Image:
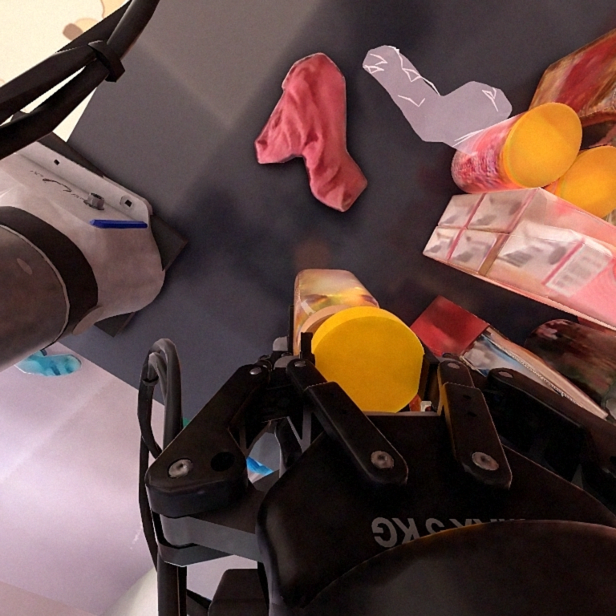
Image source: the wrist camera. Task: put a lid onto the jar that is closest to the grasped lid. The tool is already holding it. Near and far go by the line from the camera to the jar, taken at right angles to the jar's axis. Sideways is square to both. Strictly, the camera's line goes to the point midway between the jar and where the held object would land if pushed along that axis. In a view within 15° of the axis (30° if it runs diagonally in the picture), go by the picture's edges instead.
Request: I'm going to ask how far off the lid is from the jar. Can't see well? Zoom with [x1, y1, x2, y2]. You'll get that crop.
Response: [250, 220, 470, 440]
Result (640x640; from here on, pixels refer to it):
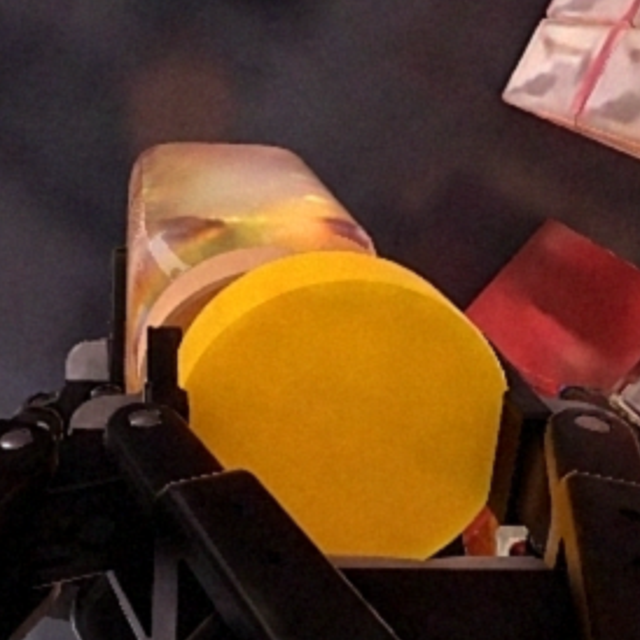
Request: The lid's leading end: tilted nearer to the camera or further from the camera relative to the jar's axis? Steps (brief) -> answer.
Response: If it were straight, the lid would be seen about 33° from end-on
It's seen about 28° from end-on
Its rear end leans 33 - 28 = 5° nearer to the camera, so its leading end points further from the camera
Answer: Further
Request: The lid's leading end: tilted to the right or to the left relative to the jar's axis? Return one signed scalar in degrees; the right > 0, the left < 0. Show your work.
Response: Leading end at (323, 400)
10 mm back along its center line: (334, 425)
If it were straight, that would be at (335, 428)
The difference has a component of 0.1 px to the left
At about 5.69 px/mm, that's 0.1 / 5.69 = 0.0 mm
Its rear end leans asin(0.0 / 10) = 0° that way
Answer: 0
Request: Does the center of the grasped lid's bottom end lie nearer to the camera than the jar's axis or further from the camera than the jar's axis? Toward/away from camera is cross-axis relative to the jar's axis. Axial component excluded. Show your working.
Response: Leading end at (323, 400), jar at (266, 388)
Gap along the axis ≈ 16.0 mm
Pushed straight on, it lands at (306, 361)
Its miss has a component of 11.9 px nearer to the camera
Scale that way ≈ 4.21 px/mm
Offset = 11.9 / 4.21 = 2.8 mm
Answer: Nearer
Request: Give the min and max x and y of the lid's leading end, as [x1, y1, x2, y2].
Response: [167, 250, 477, 534]
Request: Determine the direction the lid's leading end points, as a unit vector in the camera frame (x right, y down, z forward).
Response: [-0.01, -0.28, 0.96]
